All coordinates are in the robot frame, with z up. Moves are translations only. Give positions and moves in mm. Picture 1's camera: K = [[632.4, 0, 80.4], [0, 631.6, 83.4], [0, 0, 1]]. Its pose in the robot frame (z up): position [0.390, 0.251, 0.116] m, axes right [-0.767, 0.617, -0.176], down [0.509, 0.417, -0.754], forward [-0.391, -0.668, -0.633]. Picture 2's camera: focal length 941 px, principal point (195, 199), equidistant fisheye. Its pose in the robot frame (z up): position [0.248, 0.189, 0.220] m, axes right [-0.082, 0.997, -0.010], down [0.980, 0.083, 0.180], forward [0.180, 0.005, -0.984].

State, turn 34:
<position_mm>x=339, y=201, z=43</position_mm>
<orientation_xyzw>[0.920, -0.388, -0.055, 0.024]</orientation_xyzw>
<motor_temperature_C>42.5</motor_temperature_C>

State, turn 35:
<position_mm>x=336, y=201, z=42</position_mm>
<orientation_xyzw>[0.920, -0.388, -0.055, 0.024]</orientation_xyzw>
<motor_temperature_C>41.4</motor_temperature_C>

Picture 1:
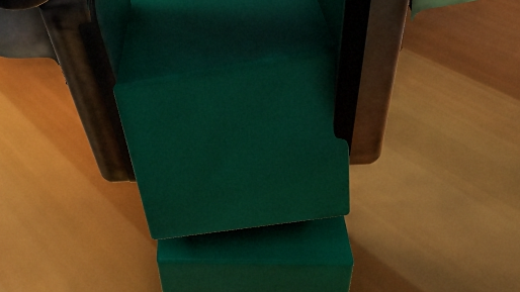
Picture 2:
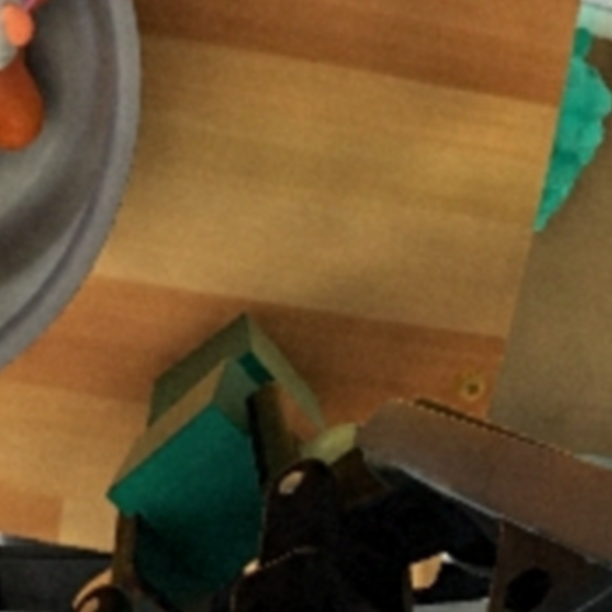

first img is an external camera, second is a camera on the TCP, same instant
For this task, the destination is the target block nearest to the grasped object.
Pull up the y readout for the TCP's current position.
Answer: 201 mm

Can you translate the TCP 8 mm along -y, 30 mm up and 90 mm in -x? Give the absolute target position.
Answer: x=246, y=193, z=72

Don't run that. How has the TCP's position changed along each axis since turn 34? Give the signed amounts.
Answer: x=-3, y=0, z=-1
